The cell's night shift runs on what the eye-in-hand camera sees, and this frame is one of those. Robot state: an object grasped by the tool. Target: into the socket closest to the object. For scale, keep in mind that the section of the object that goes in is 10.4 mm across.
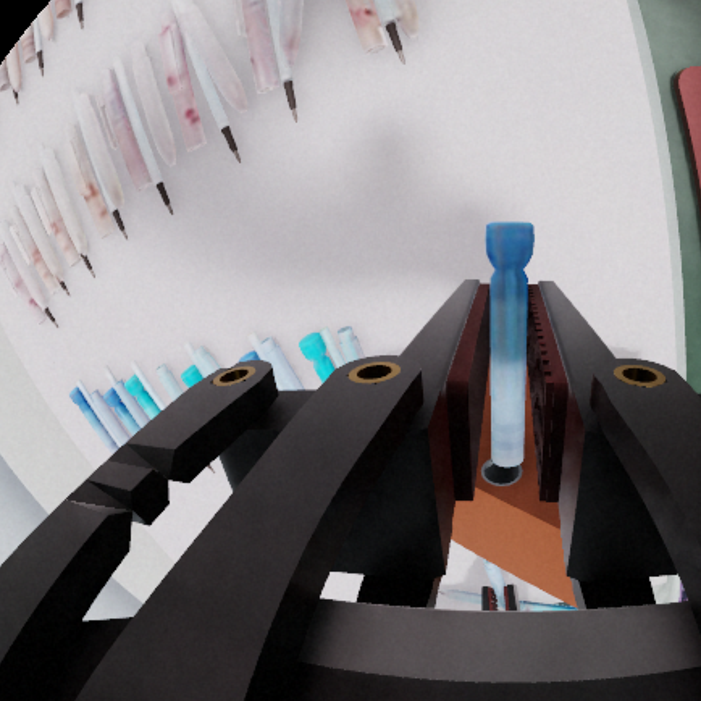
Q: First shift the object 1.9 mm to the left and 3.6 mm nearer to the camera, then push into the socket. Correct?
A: Not yet. Tilt the object's tail end 12 degrees nearer to the camera, pivoting on its leading end. Then make that move, and push it straight in.
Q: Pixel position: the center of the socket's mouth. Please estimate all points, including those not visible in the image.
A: [501, 470]
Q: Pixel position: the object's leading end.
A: [507, 458]
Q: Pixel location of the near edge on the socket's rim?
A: [501, 484]
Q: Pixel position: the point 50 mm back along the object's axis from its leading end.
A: [508, 308]
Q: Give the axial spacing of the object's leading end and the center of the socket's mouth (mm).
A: 2.2 mm
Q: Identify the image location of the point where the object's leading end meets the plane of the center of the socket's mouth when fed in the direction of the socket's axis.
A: [507, 463]
